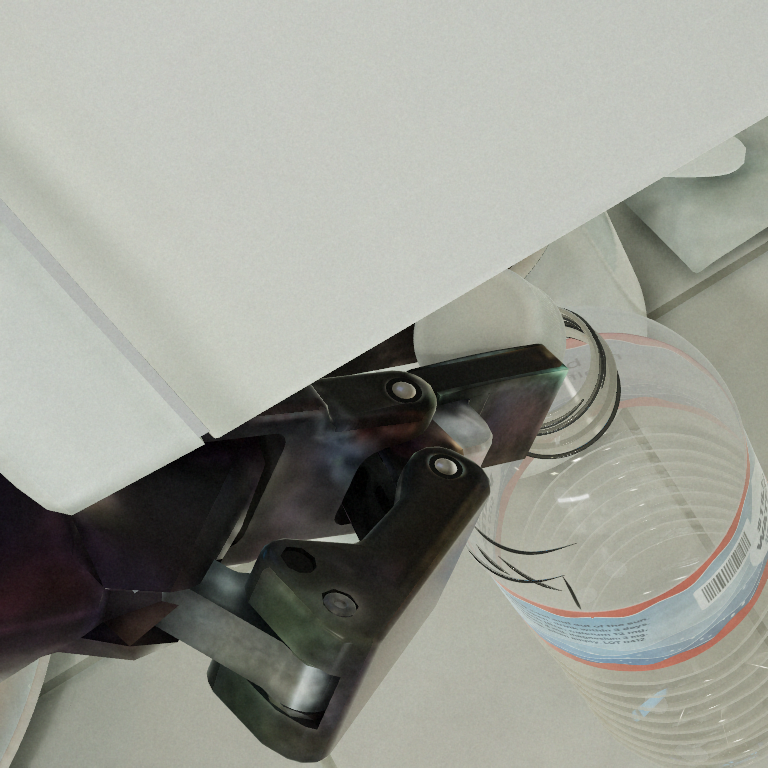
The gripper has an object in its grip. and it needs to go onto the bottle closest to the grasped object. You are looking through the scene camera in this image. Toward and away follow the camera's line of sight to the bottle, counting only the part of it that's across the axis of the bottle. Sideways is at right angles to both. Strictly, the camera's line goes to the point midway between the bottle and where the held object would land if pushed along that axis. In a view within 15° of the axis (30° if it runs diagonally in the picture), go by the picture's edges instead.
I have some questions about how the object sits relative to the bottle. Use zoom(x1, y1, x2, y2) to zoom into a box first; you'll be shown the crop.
zoom(420, 240, 720, 540)
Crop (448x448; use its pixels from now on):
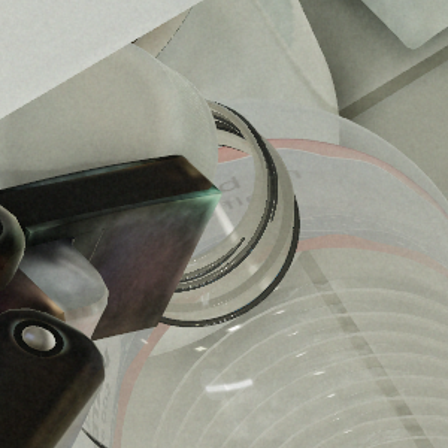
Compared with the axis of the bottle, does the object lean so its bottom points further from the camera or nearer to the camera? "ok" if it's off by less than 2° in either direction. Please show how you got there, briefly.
Bottom at [122, 161]
10 mm back along its center line: [90, 138]
If it were straight, that would be at [102, 129]
The difference has a component of 1.0 px nearer to the camera
At about 7.28 px/mm, that's 1.0 / 7.28 = 0.1 mm
Its back end leans asin(0.1 / 10) = 1° that way, so its bottom points further from the camera
Answer: ok
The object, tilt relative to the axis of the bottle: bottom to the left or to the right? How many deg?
11° right
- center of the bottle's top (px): [169, 181]
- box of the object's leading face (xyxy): [26, 61, 219, 262]
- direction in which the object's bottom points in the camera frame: [0.42, 0.27, 0.87]
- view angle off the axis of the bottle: 27°
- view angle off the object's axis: 29°
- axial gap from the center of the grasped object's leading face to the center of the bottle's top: 11.1 mm
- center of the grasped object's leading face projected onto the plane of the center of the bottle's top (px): [143, 196]
